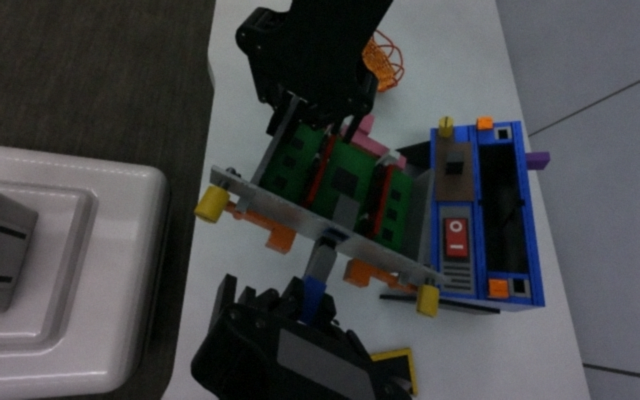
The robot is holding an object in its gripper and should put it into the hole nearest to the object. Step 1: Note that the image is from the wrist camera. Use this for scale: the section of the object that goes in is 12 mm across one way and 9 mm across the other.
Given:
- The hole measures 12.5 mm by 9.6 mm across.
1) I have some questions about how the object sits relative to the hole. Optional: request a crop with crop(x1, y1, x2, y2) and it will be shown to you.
crop(260, 200, 380, 320)
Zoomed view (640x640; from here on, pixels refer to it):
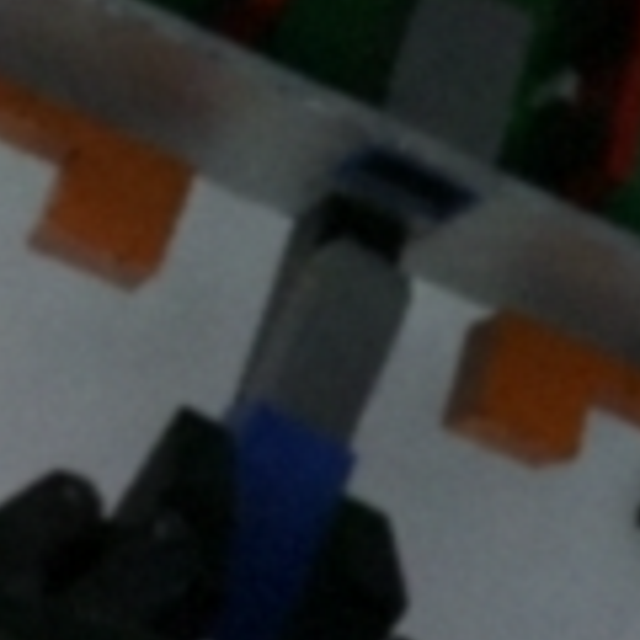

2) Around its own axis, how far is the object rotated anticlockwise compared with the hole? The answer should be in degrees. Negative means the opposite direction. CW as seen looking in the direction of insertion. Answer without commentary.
-2

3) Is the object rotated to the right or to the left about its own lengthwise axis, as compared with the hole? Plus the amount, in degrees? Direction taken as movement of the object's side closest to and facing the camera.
2 degrees right

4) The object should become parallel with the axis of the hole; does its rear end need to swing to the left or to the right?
right

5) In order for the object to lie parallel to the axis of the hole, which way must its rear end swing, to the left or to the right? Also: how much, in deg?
6 degrees right

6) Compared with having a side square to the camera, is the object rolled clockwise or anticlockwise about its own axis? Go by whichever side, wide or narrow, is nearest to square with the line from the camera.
clockwise
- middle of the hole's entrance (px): (407, 185)
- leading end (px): (367, 260)
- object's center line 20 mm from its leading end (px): (302, 406)
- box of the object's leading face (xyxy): [319, 233, 417, 285]
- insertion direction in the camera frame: [0.30, -0.82, 0.48]
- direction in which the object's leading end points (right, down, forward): [0.41, -0.80, 0.43]
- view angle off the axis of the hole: 66 degrees
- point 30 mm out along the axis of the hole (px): (340, 403)
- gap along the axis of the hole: 12 mm
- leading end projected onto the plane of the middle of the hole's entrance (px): (394, 174)
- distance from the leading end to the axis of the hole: 3 mm
